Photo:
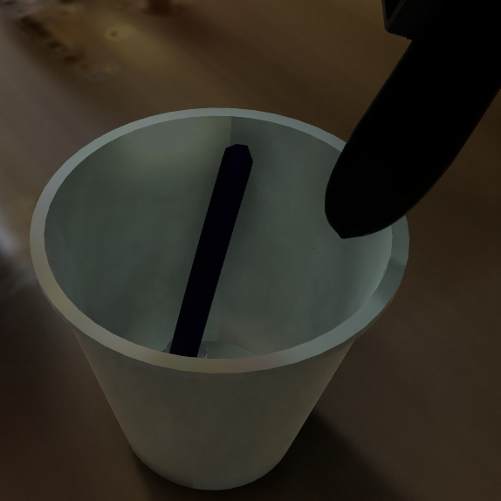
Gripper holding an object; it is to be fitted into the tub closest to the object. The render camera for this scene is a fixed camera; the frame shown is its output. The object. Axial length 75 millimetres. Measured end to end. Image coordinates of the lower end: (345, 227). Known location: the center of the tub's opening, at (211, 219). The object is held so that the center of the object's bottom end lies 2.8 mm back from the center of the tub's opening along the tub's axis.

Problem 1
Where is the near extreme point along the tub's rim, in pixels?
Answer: (185, 356)
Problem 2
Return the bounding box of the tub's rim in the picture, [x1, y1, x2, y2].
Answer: [43, 116, 391, 358]
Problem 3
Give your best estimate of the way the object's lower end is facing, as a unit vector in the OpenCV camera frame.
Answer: [-0.04, 0.51, 0.86]
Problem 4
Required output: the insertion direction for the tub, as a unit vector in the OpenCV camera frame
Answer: [0.13, 0.67, 0.73]
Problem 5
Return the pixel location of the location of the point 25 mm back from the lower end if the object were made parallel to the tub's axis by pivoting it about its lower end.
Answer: (367, 121)
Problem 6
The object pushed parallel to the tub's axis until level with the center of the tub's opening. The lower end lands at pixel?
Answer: (343, 237)
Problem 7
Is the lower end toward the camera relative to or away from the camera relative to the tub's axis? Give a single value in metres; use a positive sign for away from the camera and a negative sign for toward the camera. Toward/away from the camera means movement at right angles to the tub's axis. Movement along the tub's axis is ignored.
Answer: -0.0016
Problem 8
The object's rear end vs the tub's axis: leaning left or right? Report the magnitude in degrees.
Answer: 12° right
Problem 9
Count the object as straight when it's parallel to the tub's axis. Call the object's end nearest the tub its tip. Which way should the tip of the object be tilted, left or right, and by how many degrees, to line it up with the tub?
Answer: Right, 12 degrees
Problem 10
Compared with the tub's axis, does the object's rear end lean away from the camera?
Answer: no
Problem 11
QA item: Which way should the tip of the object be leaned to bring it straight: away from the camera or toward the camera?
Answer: The tip should be leaned 9° toward the camera.
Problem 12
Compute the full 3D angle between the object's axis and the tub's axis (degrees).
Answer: 15
